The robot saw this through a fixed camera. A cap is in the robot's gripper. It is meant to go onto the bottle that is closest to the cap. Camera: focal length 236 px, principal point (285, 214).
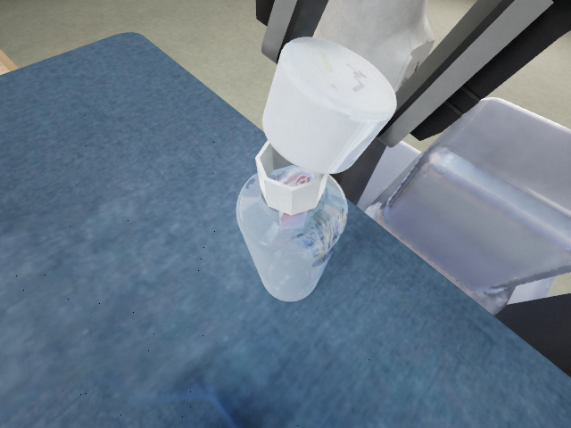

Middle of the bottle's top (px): (292, 158)
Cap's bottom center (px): (310, 136)
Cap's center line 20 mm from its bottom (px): (341, 77)
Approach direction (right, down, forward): [0.00, 0.49, 0.87]
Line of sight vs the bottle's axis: 42 degrees
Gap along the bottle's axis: 9.8 mm
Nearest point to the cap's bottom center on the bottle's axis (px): (293, 137)
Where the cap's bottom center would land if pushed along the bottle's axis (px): (307, 157)
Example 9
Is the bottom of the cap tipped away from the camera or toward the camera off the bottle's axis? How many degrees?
Toward, 4 degrees
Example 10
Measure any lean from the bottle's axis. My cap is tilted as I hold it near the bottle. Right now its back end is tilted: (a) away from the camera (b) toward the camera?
a
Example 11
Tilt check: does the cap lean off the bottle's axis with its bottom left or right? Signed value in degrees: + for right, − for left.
-18
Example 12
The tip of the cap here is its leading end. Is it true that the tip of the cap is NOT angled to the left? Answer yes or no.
no
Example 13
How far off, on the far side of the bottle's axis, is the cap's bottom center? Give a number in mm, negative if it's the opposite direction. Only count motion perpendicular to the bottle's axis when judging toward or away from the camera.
1.2
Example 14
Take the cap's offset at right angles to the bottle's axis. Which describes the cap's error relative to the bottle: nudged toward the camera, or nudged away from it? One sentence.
It's nudged away from the camera.
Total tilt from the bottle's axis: 18 degrees
